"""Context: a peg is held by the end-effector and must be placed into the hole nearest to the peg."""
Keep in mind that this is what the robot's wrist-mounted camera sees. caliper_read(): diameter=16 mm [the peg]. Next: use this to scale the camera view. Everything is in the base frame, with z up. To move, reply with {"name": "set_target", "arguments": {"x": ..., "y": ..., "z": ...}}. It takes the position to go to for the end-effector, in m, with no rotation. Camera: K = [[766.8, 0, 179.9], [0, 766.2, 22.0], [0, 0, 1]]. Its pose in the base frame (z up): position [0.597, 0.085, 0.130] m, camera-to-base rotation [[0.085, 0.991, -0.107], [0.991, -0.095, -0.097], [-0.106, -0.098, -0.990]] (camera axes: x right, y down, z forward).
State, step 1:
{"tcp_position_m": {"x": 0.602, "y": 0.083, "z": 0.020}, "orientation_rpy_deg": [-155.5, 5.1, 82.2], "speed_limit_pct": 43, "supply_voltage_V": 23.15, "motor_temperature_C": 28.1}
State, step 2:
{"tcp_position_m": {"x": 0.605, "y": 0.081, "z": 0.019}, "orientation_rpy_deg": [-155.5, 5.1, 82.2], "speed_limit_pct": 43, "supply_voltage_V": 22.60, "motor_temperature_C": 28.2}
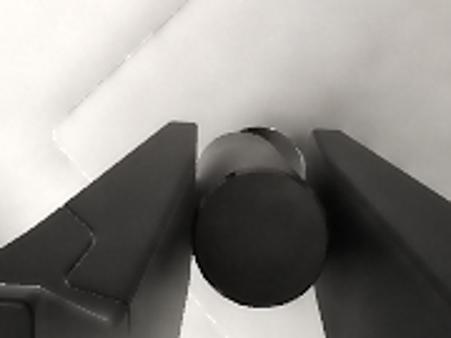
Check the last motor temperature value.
28.2 C
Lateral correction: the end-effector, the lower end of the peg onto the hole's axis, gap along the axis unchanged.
{"name": "set_target", "arguments": {"x": 0.605, "y": 0.084, "z": 0.019}}
